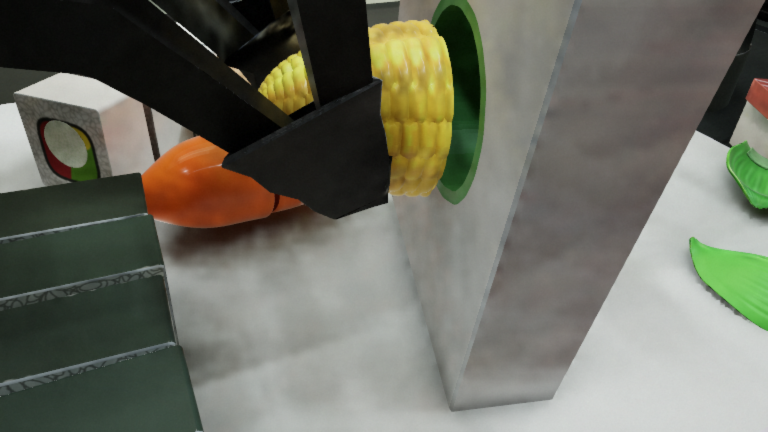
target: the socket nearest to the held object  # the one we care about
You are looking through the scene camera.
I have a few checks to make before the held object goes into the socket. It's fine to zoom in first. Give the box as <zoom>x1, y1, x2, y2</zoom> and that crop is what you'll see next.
<zoom>180, 0, 560, 380</zoom>
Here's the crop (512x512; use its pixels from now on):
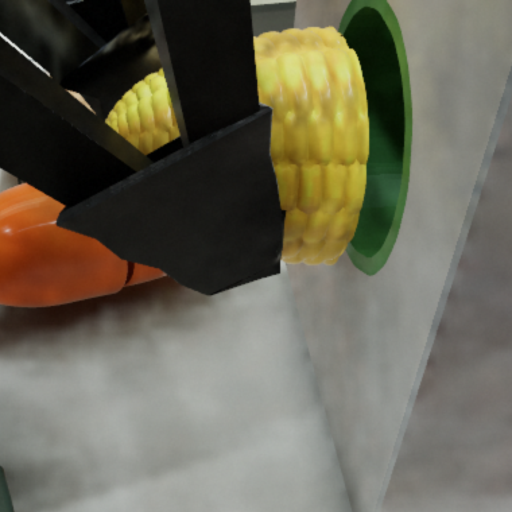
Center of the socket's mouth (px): (362, 132)
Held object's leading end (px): (325, 146)
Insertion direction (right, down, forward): [0.98, -0.06, 0.18]
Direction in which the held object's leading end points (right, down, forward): [0.96, -0.05, 0.26]
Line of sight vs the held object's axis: 71°
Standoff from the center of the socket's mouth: 5.4 mm
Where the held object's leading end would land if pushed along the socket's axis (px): (356, 145)
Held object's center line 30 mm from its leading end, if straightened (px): (150, 151)

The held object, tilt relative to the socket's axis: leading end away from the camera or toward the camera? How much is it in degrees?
Away, 5°

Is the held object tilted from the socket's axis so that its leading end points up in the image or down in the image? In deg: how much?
Down, 1°

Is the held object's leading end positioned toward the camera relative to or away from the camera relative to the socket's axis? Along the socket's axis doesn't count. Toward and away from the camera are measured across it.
Away
